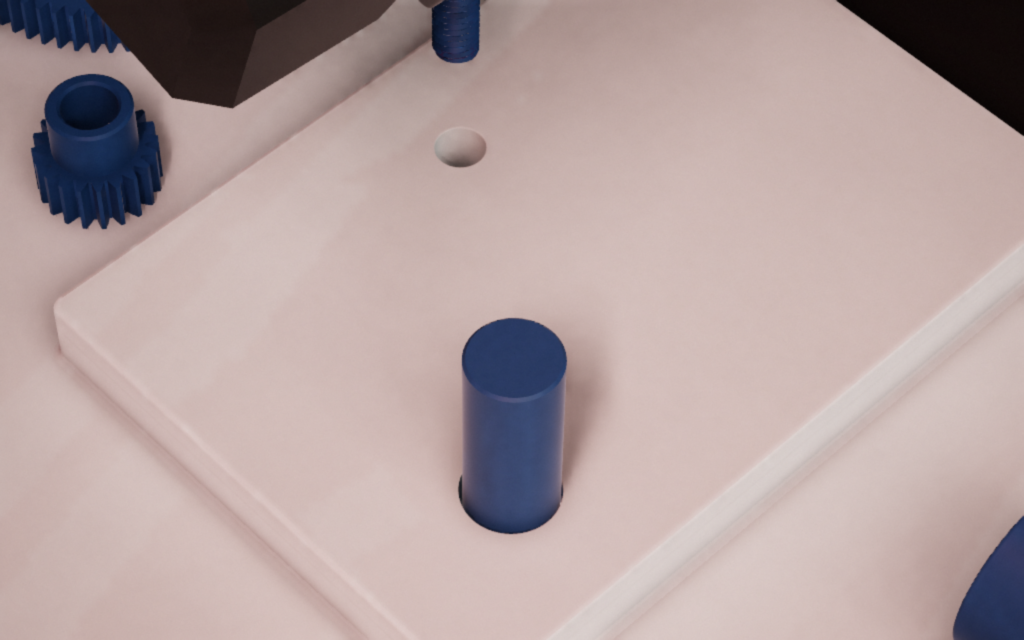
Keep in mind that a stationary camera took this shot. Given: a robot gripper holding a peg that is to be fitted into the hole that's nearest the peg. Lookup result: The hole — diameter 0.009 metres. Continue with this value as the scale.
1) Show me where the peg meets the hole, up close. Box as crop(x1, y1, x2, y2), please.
crop(340, 0, 570, 230)
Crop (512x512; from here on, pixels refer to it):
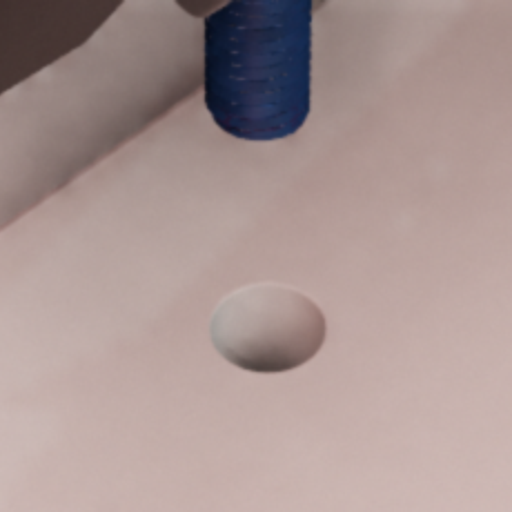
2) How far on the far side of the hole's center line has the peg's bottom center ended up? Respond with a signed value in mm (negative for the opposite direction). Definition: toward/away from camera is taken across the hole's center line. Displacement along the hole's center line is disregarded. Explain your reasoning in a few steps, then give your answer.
Bottom at (257, 106), hole at (267, 327)
Gap along the axis ≈ 24.1 mm
Pushed straight in, it lands at (258, 310)
Its miss has a component of 16.7 px away from the camera
Scale that way ≈ 9.6 px/mm
Offset = 16.7 / 9.6 = 1.7 mm
=> 1.7
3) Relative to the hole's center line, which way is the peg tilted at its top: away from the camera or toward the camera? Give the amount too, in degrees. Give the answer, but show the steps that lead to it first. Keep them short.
If it were straight, the peg would be seen about 42° from end-on
It's seen about 48° from end-on
Its top leans 48 - 42 = 6° away from the camera, so its bottom points toward the camera
=> Away, 6 degrees
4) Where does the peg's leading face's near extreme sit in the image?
(257, 142)
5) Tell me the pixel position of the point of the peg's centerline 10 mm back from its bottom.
(258, 7)
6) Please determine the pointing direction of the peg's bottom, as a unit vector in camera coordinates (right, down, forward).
[-0.02, 0.68, 0.73]
